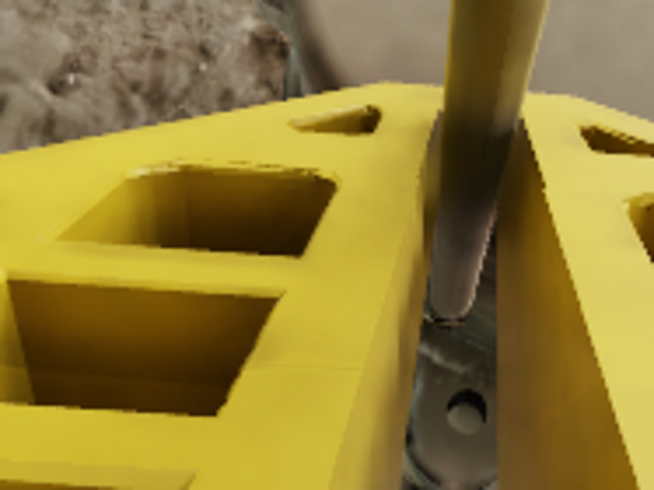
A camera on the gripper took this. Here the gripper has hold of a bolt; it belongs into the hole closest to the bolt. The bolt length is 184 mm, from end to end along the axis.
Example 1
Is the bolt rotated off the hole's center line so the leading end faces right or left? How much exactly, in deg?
left, 1°
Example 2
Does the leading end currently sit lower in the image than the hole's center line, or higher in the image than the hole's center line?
higher
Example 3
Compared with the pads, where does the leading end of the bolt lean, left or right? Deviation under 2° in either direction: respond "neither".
neither
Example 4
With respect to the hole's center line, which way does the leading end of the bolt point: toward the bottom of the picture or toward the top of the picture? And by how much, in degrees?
up, 5°
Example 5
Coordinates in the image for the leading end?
(449, 310)
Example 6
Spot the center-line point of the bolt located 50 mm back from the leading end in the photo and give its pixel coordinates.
(469, 187)
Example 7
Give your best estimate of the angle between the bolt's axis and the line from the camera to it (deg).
11°
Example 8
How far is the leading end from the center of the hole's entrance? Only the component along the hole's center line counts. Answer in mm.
Hard to tell when looking along the axis: about 19 to 35 mm. A look from the side would help.
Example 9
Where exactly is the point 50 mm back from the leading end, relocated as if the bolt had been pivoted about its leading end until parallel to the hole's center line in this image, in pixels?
(464, 142)
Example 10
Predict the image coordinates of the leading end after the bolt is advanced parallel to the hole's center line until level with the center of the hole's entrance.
(445, 352)
